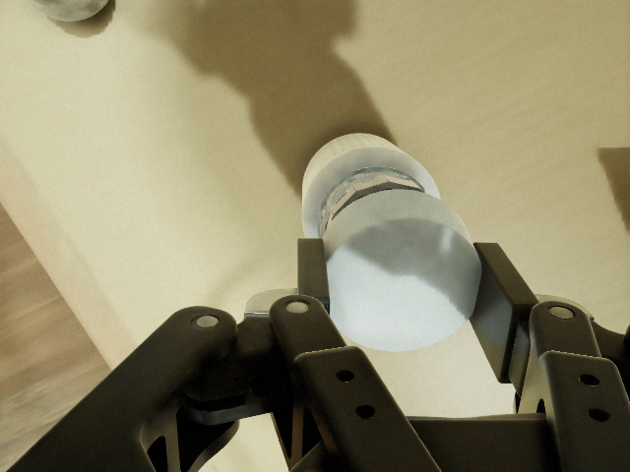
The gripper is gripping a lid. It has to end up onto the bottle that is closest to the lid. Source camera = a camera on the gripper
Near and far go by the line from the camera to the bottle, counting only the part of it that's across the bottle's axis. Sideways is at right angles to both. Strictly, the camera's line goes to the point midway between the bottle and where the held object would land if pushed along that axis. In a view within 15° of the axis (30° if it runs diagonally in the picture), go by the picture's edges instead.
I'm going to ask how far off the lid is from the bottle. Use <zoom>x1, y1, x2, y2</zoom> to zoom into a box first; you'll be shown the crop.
<zoom>250, 140, 530, 420</zoom>
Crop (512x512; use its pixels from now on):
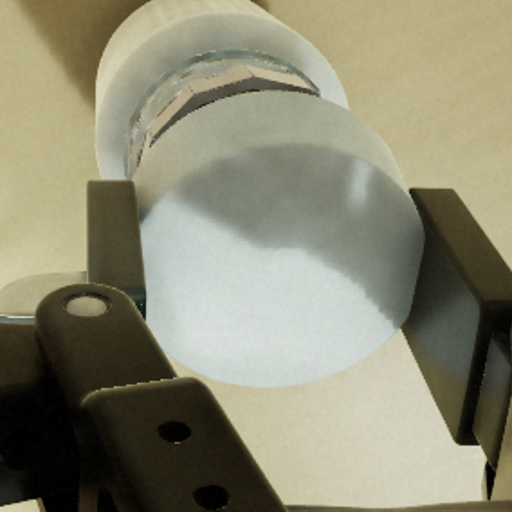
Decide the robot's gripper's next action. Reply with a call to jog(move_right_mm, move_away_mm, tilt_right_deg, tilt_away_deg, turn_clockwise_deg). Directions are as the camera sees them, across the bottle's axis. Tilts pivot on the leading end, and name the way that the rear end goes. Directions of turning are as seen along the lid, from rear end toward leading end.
jog(0.5, -2.0, 8, -13, 0)
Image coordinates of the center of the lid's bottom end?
(263, 214)
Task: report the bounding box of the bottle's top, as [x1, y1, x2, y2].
[138, 76, 370, 299]
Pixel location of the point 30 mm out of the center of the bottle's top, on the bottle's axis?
(285, 248)
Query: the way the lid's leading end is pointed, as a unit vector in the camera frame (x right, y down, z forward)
[-0.01, -0.50, 0.86]
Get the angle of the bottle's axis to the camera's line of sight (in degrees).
18 deg
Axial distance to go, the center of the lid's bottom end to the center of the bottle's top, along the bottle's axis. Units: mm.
7 mm
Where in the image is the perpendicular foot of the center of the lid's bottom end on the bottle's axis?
(260, 202)
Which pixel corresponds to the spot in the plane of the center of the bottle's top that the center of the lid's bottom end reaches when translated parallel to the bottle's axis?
(257, 202)
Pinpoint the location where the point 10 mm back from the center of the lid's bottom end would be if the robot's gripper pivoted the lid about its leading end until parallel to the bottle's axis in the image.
(273, 233)
